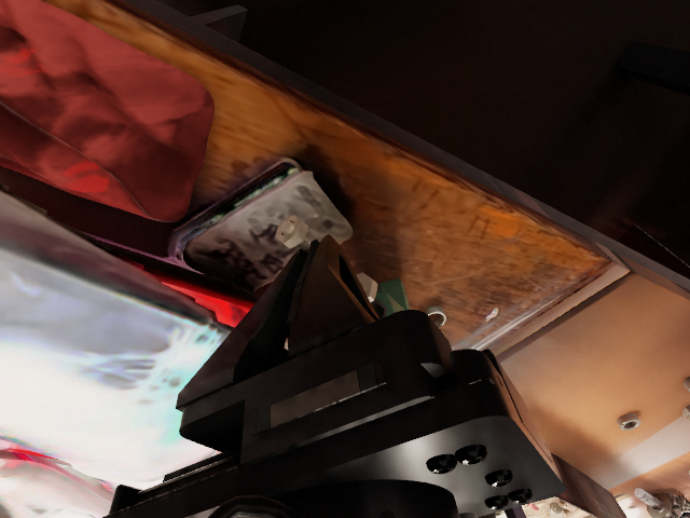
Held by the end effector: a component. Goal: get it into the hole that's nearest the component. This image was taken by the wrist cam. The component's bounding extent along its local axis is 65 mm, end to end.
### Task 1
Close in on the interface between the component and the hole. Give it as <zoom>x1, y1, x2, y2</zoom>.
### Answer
<zoom>290, 230, 440, 380</zoom>
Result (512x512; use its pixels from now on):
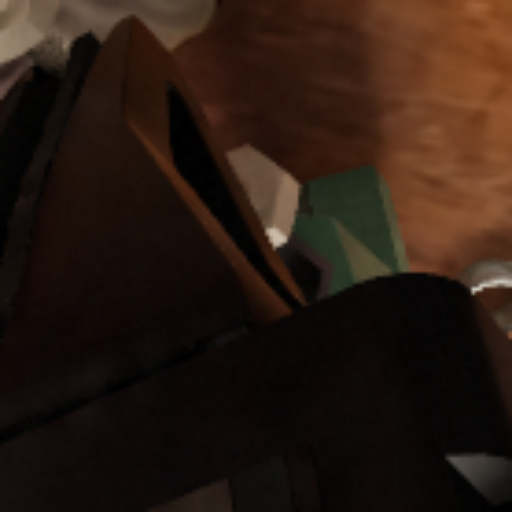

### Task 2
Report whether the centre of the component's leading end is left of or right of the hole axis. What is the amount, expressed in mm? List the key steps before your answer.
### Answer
Leading end at x=252, y=212, hole at x=272, y=293
Gap along the axis ≈ 21.9 mm
Pushed straight in, it lands at x=305, y=255
Its miss has a component of 35.2 px right
Scale that way ≈ 5.84 px/mm
Offset = 35.2 / 5.84 = 6.0 mm
Final answer: 6.0 mm right

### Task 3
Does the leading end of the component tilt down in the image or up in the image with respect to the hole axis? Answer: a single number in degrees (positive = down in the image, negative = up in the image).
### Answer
5

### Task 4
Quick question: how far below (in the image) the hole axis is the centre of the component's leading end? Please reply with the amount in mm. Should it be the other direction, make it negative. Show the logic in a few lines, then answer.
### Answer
Leading end at x=252, y=212, hole at x=272, y=293
Gap along the axis ≈ 21.9 mm
Pushed straight in, it lands at x=305, y=255
Its miss has a component of 32.9 px up in the image
Scale that way ≈ 5.96 px/mm
Offset = 32.9 / 5.96 = 5.5 mm
Final answer: -5.5

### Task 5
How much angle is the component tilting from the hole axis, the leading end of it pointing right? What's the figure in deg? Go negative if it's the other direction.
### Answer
4
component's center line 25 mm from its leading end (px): x=167, y=141
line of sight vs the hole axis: 27 deg
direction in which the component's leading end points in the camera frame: [0.49, 0.44, 0.75]
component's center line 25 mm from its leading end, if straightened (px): x=178, y=152
